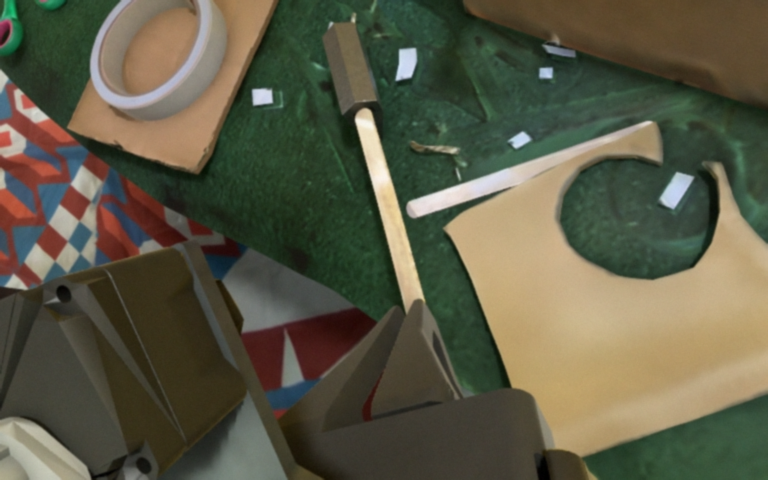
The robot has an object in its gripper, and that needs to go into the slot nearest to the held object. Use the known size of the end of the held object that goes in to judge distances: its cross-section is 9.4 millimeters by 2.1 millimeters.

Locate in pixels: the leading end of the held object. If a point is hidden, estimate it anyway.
[361, 110]
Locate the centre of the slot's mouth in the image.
[363, 113]
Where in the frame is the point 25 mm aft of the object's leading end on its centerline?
[373, 154]
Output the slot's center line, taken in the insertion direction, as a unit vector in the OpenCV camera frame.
[-0.24, -0.92, 0.32]
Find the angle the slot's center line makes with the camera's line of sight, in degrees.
56
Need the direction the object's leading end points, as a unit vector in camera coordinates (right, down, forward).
[-0.24, -0.91, 0.33]
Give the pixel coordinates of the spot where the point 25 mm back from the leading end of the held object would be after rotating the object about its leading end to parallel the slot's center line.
[373, 154]
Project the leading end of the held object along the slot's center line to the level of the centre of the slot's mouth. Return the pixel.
[360, 106]
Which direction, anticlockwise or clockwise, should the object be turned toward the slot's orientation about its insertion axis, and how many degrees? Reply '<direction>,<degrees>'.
clockwise,19
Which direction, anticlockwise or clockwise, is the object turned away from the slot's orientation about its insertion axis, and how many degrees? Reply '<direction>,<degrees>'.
anticlockwise,19
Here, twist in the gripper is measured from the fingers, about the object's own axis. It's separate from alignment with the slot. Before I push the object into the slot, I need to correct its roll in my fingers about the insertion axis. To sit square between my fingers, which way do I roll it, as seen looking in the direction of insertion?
Clockwise
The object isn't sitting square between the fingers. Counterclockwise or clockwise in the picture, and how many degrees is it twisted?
Counterclockwise, 13°
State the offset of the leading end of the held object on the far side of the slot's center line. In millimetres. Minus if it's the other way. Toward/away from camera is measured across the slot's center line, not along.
-5.7
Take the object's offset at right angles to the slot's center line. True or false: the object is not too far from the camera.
True
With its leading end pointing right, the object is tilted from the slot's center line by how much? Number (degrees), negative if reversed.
0
